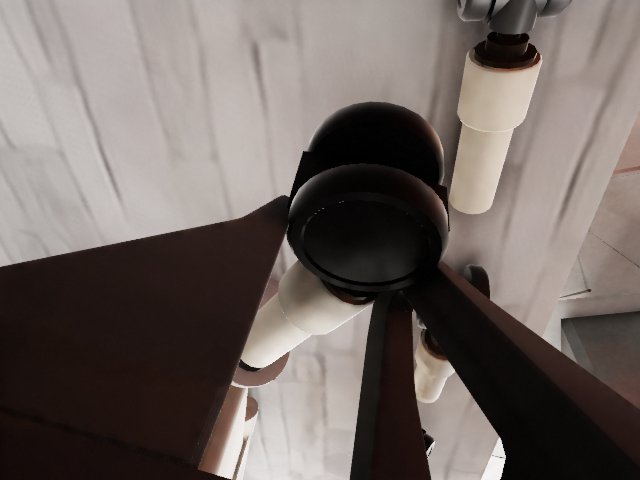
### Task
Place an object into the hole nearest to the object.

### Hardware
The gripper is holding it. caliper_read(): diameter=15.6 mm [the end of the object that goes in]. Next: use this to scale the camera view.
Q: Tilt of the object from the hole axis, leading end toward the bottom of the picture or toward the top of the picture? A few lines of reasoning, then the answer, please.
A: Leading end at x=256, y=344
50 mm back along its center line: x=335, y=279
If it were straight, that would be at x=281, y=323
The difference has a component of 49.9 px toward the top of the picture
At about 4.14 px/mm, that's 49.9 / 4.14 = 12.1 mm
Its rear end leans asin(12.1 / 50) = 14° that way, so its leading end points toward the bottom of the picture
So: Down
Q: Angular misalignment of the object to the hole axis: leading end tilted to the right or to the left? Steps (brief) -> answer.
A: Leading end at x=256, y=344
50 mm back along its center line: x=335, y=279
If it were straight, that would be at x=281, y=323
The difference has a component of 56.8 px to the right
At about 4.07 px/mm, that's 56.8 / 4.07 = 14.0 mm
Its rear end leans asin(14.0 / 50) = 16° that way, so its leading end points to the left
So: Left
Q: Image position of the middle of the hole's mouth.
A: x=253, y=347
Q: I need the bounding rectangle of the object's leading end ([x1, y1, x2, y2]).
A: [234, 322, 277, 368]
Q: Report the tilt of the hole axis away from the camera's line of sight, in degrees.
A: 8 degrees
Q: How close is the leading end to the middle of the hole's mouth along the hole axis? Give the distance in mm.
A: Hard to tell when looking along the axis: probably 6 to 23 mm. A side view would help.
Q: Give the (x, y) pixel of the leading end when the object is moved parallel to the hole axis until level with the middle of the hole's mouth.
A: x=252, y=347
